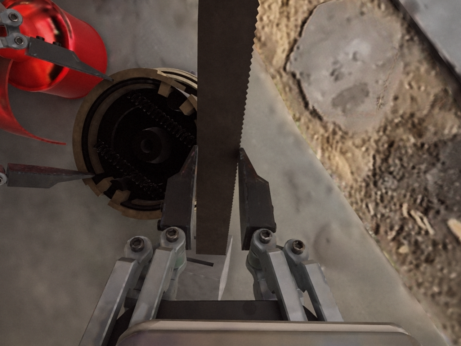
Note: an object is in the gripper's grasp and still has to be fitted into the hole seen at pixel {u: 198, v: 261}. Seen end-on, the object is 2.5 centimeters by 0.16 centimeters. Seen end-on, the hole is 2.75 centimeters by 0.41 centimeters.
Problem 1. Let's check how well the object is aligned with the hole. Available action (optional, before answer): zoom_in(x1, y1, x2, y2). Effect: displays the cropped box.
zoom_in(110, 150, 280, 320)
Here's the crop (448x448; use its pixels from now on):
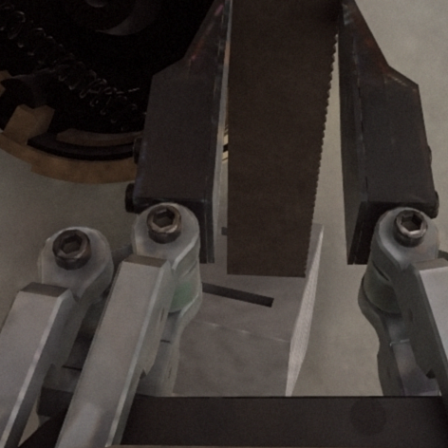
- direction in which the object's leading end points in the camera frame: [-0.09, 0.73, 0.68]
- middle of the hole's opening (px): (233, 294)
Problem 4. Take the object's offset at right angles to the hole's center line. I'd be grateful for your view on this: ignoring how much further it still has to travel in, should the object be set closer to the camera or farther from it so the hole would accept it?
farther
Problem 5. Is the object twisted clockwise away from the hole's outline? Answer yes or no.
No
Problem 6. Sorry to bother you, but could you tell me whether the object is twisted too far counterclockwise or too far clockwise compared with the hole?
Counterclockwise
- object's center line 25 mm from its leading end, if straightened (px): (270, 216)
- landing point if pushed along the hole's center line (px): (263, 317)
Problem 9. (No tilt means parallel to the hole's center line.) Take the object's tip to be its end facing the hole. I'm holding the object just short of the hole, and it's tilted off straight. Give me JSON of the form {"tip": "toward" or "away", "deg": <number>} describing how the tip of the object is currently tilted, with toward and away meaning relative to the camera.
{"tip": "away", "deg": 10.4}
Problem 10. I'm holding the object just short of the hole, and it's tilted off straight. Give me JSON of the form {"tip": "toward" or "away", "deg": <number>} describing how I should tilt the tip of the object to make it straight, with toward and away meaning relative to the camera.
{"tip": "toward", "deg": 10.4}
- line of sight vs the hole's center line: 40.4°
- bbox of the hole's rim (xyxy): [193, 281, 274, 307]
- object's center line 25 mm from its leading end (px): (269, 228)
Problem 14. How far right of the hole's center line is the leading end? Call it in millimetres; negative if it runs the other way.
10.3
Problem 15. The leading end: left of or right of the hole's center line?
right
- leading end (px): (266, 273)
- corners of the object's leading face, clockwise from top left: (227, 270), (305, 273), (305, 277), (226, 274)
